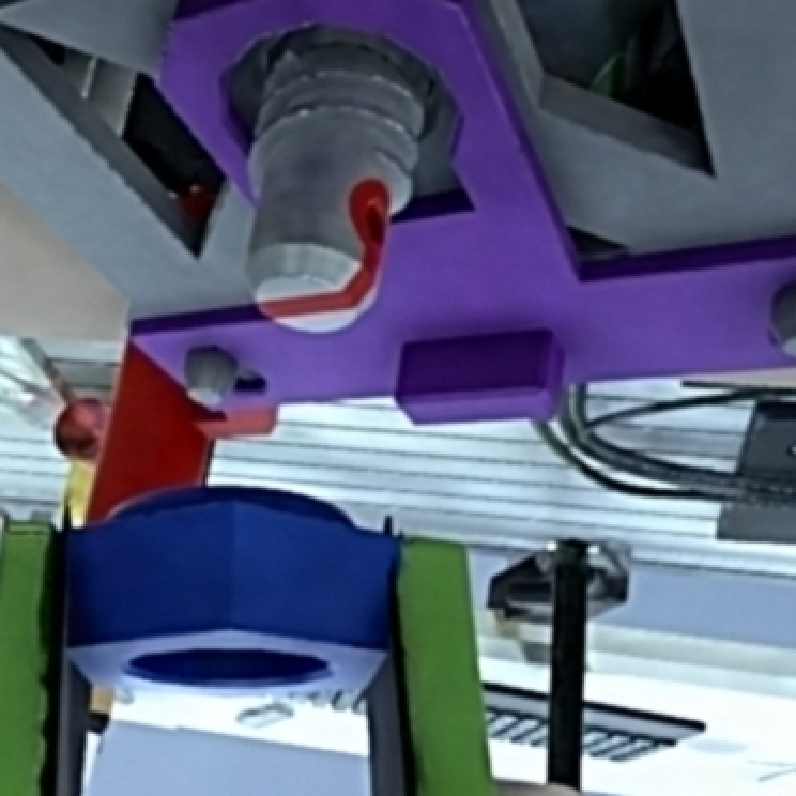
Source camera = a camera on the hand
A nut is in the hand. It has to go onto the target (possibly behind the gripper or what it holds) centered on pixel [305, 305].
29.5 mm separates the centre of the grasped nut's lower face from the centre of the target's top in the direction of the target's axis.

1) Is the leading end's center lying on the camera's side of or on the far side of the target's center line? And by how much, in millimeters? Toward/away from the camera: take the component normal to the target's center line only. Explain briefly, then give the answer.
Leading end at (231, 524), target at (305, 305)
Gap along the axis ≈ 29.5 mm
Pushed straight on, it lands at (278, 286)
Its miss has a component of 12.7 px towards the camera
Scale that way ≈ 4.49 px/mm
Offset = 12.7 / 4.49 = 2.8 mm
Answer: Camera's side, 2.8 mm
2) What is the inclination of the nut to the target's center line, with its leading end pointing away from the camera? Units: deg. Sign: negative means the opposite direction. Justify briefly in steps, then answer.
If it were straight, the nut would be seen about 72° from end-on
It's seen about 72° from end-on
Its tail end leans 72 - 72 = 0°
Answer: 0
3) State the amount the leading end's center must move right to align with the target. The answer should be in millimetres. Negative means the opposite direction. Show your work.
Leading end at (231, 524), target at (305, 305)
Gap along the axis ≈ 29.5 mm
Pushed straight on, it lands at (278, 286)
Its miss has a component of 29.9 px left
Scale that way ≈ 8.58 px/mm
Offset = 29.9 / 8.58 = 3.5 mm
Answer: 3.5
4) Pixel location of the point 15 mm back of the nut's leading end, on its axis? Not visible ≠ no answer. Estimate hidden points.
(229, 661)
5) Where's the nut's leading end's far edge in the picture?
(225, 560)
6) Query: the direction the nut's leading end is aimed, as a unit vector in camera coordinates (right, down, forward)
[0.00, -0.97, 0.25]
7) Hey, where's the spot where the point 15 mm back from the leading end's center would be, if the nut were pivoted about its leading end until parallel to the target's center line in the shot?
(204, 658)
